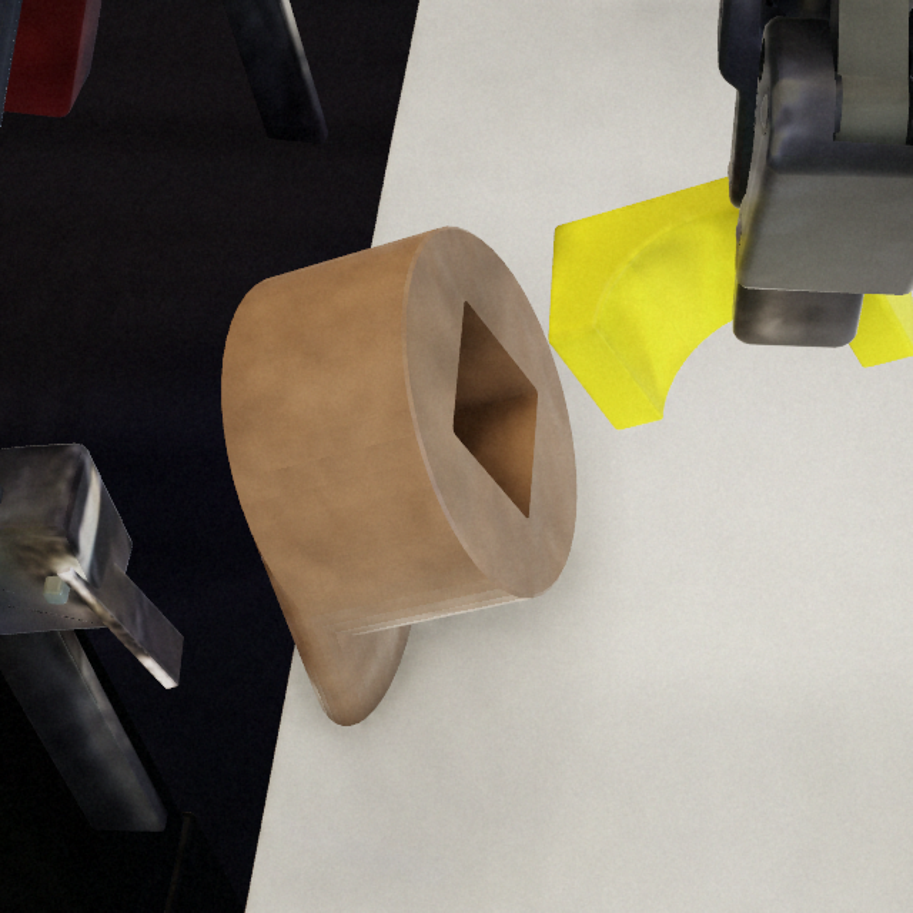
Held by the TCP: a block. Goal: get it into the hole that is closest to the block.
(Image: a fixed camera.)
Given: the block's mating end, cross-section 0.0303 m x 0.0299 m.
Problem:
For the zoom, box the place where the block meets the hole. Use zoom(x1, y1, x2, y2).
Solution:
zoom(290, 80, 790, 580)
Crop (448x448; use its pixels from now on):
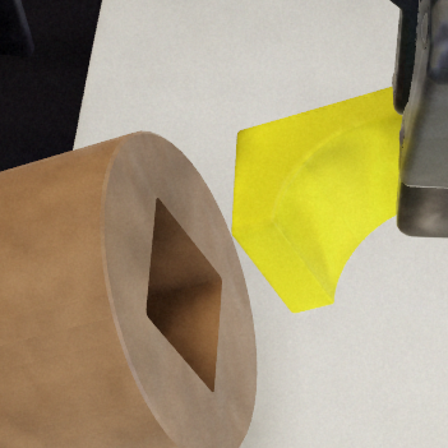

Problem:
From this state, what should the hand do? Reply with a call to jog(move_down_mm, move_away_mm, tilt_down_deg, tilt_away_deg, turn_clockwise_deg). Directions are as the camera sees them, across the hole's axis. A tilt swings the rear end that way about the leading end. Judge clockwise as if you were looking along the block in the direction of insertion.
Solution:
jog(11.0, 3.8, 1, 0, -1)
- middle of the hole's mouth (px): (185, 295)
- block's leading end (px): (263, 223)
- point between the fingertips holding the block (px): (445, 162)
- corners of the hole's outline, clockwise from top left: (156, 194), (222, 278), (214, 395), (145, 314)
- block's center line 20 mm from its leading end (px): (348, 198)
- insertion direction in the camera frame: [-0.88, 0.22, 0.42]
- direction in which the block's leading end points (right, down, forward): [-0.88, 0.23, 0.42]
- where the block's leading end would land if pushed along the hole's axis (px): (166, 248)
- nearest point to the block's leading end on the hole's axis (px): (281, 271)
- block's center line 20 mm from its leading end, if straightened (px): (349, 200)
